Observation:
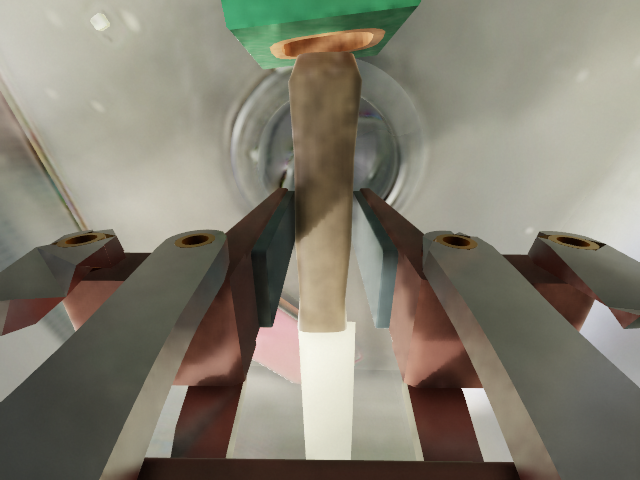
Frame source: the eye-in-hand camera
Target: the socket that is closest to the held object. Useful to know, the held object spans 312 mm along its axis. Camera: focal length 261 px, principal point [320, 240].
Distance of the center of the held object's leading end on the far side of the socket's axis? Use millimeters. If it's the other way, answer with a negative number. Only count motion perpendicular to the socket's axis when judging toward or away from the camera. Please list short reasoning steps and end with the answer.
Leading end at [325, 54], socket at [326, 45]
Gap along the axis ≈ 1.5 mm
Pushed straight in, it lands at [325, 48]
Its miss has a component of 2.6 px away from the camera
Scale that way ≈ 0.89 px/mm
Offset = 2.6 / 0.89 = 2.9 mm
Answer: 2.9
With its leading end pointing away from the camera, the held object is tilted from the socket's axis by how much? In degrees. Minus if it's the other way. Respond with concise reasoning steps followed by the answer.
Leading end at [325, 54]
50 mm back along its center line: [324, 204]
If it were straight, that would be at [338, 202]
The difference has a component of 2.2 px towards the camera
At about 0.67 px/mm, that's 2.2 / 0.67 = 3.3 mm
Its tail end leans asin(3.3 / 50) = 4° that way, so its leading end points away from the camera
Answer: 4
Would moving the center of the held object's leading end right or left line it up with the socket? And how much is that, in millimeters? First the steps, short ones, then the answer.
Leading end at [325, 54], socket at [326, 45]
Gap along the axis ≈ 1.5 mm
Pushed straight in, it lands at [325, 48]
Its miss has a component of 1.6 px left
Scale that way ≈ 3.14 px/mm
Offset = 1.6 / 3.14 = 0.5 mm
Answer: Right, 0.5 mm
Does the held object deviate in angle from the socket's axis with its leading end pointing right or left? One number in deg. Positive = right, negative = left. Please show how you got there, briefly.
Leading end at [325, 54]
50 mm back along its center line: [324, 204]
If it were straight, that would be at [338, 202]
The difference has a component of 14.0 px left
At about 2.52 px/mm, that's 14.0 / 2.52 = 5.6 mm
Its tail end leans asin(5.6 / 50) = 6° that way, so its leading end points right
Answer: 6
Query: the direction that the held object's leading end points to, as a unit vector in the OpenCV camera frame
[0.01, -0.94, -0.34]
